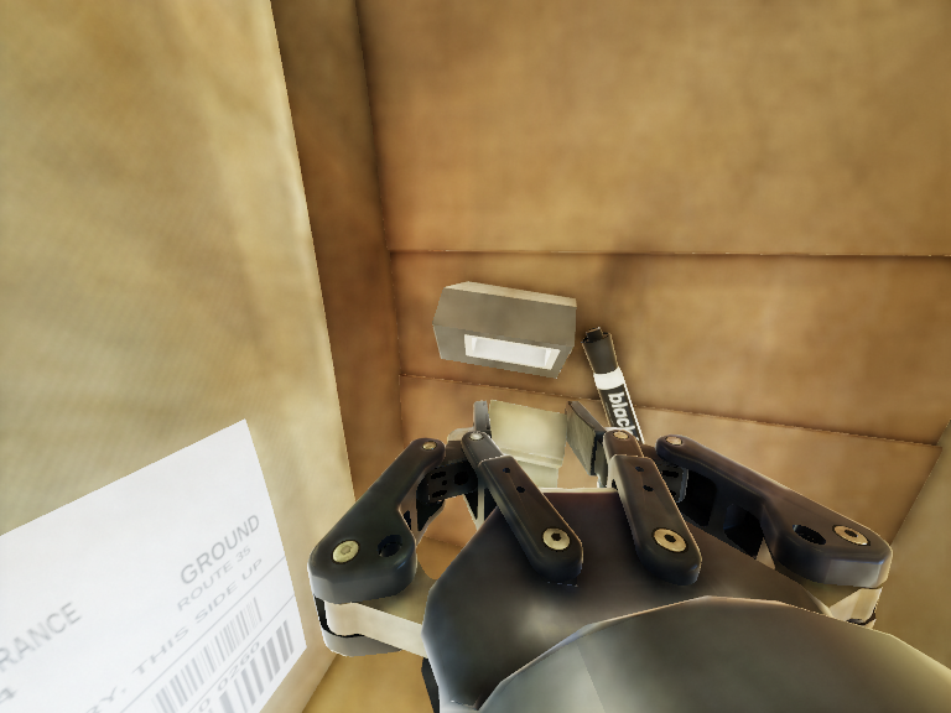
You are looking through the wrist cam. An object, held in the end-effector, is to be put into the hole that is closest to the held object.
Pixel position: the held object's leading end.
(527, 411)

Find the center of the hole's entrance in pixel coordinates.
(509, 352)

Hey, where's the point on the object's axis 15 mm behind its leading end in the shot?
(523, 437)

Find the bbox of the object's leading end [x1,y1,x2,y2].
[489, 398, 569, 424]

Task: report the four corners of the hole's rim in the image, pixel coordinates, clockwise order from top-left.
(471, 337), (551, 350), (544, 367), (472, 354)

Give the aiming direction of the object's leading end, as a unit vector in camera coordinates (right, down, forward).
[0.21, -0.86, 0.46]

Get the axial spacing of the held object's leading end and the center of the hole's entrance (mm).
28.7

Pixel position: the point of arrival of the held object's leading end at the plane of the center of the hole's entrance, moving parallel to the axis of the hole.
(532, 367)

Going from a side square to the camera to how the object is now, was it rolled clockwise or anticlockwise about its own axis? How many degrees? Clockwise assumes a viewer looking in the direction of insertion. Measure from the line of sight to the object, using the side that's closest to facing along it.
5 degrees clockwise

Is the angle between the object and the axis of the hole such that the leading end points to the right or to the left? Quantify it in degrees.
1 degree right

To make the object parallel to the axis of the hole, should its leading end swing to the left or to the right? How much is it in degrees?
1 degree left

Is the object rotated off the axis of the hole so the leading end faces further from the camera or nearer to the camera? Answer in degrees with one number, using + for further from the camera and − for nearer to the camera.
1

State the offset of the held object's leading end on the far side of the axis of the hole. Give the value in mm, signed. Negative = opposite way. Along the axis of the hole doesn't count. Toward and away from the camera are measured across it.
13.9

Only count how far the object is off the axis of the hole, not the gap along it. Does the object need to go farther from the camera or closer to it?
Closer to the camera, by 13.9 mm.

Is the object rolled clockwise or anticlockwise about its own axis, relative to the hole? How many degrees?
0 degrees
